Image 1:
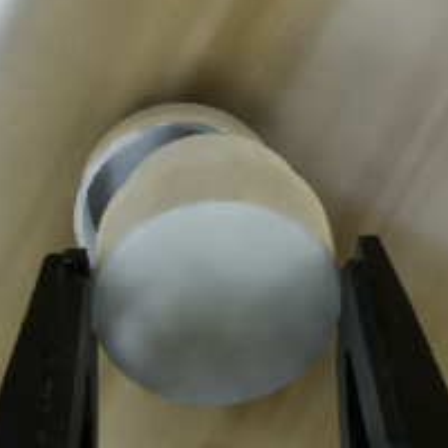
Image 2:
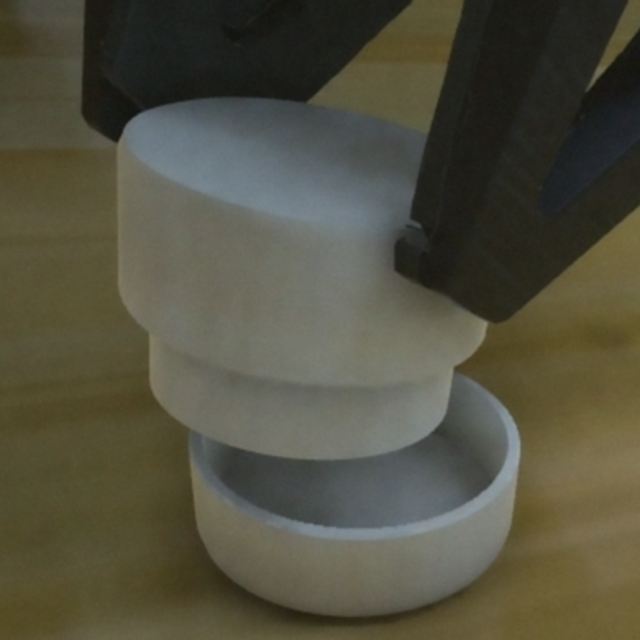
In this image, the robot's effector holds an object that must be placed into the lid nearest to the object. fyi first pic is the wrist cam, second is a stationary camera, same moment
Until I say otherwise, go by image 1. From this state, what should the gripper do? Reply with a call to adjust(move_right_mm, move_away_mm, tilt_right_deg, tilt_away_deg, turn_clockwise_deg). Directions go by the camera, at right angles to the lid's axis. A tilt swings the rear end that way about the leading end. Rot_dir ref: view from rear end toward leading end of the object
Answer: adjust(-5.0, 2.9, 0, -7, 0)
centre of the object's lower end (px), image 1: (213, 217)
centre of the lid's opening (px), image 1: (181, 221)
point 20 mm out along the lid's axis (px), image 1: (180, 280)
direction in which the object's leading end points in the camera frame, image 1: [-0.11, -0.43, 0.89]
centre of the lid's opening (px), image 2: (361, 432)
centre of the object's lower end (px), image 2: (305, 383)
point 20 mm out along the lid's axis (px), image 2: (363, 261)
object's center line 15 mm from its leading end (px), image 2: (317, 246)
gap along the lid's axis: 5.0 mm
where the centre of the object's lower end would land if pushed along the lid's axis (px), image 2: (306, 423)
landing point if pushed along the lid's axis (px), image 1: (212, 204)
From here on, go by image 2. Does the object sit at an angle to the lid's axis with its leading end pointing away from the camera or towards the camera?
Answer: towards
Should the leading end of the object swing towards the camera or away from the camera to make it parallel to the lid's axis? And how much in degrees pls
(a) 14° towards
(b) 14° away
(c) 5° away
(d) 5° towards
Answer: c
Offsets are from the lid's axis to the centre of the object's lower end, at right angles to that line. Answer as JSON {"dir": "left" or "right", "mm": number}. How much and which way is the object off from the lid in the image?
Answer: {"dir": "left", "mm": 5.6}
